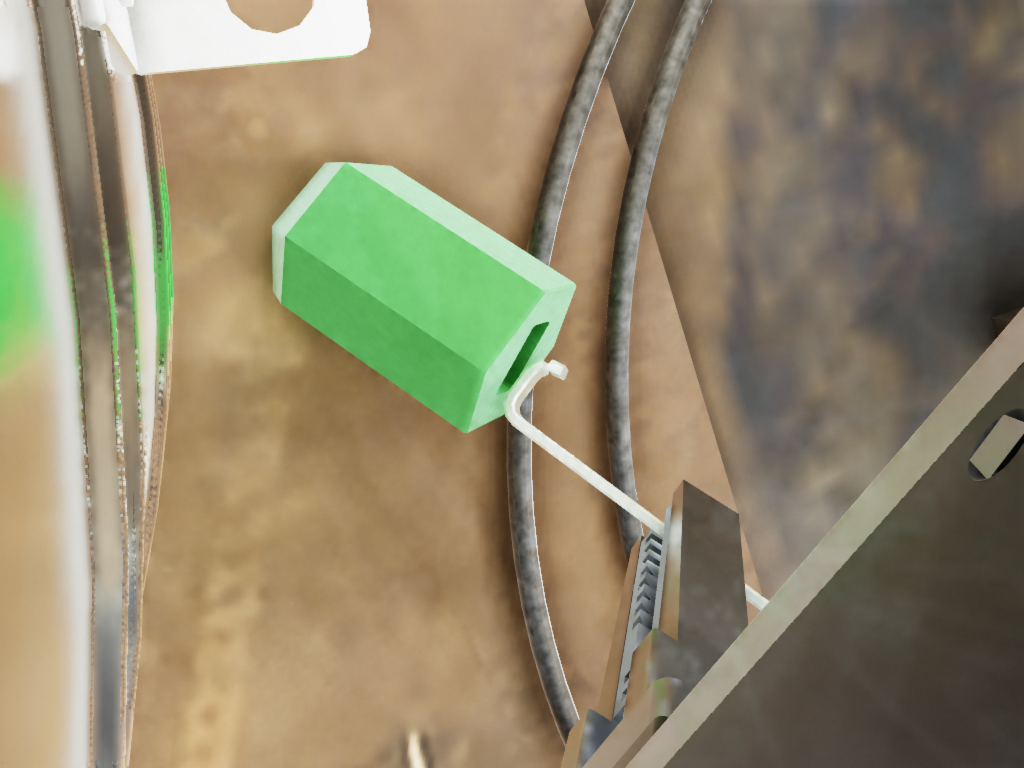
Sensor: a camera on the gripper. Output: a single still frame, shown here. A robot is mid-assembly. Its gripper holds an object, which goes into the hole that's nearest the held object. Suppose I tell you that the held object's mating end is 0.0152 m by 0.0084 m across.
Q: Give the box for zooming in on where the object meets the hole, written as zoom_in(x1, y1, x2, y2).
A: zoom_in(380, 250, 680, 550)
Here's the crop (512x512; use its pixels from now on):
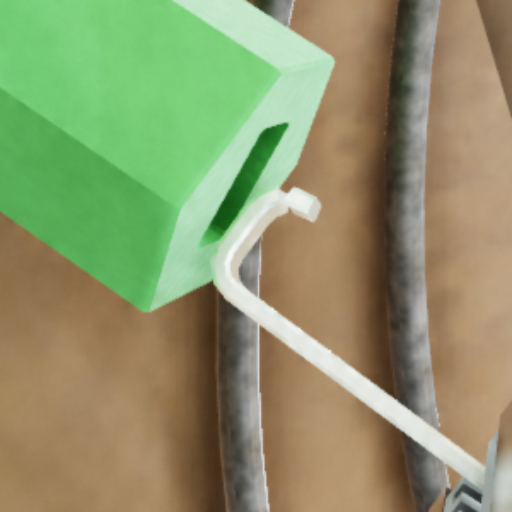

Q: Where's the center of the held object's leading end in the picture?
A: (237, 225)

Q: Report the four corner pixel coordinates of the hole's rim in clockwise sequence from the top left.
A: (262, 129), (291, 120), (225, 236), (194, 250)

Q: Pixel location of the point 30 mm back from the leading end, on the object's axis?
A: (452, 382)

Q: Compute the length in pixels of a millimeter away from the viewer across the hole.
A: 2.1

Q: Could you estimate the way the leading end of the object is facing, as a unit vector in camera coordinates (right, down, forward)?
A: [-0.79, -0.58, 0.18]

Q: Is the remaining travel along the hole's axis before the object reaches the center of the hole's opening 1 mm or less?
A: yes

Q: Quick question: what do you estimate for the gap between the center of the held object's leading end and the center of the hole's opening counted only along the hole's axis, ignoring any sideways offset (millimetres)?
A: 0.9 mm

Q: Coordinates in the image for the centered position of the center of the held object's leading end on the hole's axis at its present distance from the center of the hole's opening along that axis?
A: (250, 189)

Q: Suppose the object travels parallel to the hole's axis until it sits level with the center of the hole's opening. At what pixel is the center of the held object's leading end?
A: (231, 220)

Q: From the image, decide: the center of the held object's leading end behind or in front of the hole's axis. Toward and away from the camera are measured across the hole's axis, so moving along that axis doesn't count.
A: behind

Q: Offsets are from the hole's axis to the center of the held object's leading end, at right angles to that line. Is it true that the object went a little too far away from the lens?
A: Yes

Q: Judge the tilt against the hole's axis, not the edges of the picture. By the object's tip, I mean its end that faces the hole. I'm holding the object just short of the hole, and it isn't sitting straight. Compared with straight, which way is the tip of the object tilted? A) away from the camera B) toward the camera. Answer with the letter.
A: B

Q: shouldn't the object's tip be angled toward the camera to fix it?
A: no

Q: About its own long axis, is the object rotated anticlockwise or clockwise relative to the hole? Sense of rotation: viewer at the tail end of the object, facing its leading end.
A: clockwise

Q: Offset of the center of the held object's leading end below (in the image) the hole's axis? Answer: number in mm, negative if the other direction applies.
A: 4.1

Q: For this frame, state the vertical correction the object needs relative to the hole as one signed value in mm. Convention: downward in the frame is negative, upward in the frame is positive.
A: +4.1 mm
